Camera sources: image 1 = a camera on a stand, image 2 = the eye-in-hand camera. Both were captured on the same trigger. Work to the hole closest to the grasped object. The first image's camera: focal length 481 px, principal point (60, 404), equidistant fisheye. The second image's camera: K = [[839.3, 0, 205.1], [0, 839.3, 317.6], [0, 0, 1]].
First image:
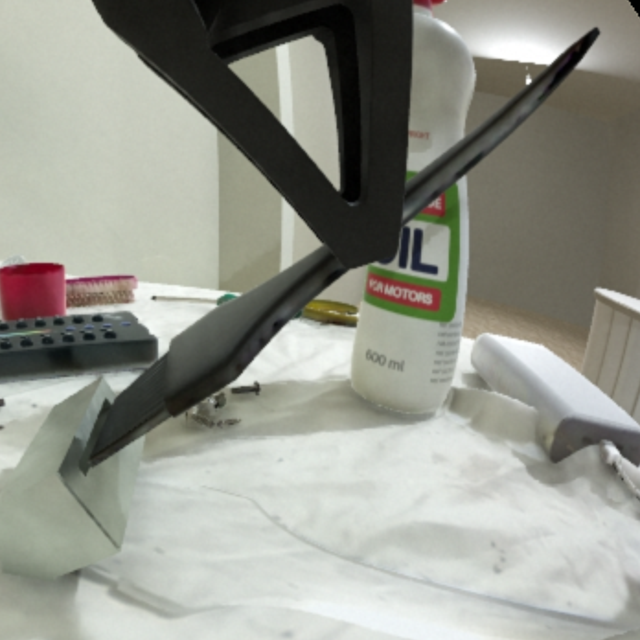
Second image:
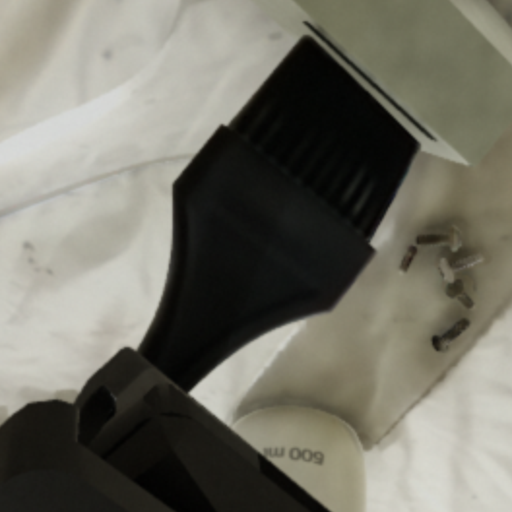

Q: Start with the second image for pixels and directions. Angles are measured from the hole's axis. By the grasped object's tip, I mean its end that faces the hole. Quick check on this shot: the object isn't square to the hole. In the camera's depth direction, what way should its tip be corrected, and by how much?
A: Toward the camera, 7°

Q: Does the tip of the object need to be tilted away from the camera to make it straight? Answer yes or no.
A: no

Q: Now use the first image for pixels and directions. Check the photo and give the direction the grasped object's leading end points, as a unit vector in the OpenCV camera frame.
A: [-0.68, 0.54, 0.49]

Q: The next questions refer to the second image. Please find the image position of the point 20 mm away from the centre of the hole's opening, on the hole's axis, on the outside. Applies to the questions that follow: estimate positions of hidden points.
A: (320, 153)

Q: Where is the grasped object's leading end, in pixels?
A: (367, 91)

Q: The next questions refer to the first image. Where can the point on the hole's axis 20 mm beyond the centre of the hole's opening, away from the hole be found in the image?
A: (152, 400)

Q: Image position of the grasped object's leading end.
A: (103, 429)

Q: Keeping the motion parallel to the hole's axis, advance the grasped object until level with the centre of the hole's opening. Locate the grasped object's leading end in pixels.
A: (98, 432)

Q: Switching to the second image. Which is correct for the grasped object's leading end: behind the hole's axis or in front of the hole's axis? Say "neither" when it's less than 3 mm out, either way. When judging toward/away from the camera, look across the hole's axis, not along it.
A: neither

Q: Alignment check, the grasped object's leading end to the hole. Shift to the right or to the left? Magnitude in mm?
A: 0.1 mm left

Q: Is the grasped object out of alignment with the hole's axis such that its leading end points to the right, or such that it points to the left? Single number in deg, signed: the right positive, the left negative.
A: 0

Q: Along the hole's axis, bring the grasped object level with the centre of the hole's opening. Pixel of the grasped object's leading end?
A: (372, 84)

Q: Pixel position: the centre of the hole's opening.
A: (372, 83)

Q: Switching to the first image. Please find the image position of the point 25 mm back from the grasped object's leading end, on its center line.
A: (167, 383)

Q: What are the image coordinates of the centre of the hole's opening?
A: (97, 432)

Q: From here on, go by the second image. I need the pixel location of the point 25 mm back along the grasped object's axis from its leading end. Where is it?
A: (305, 176)
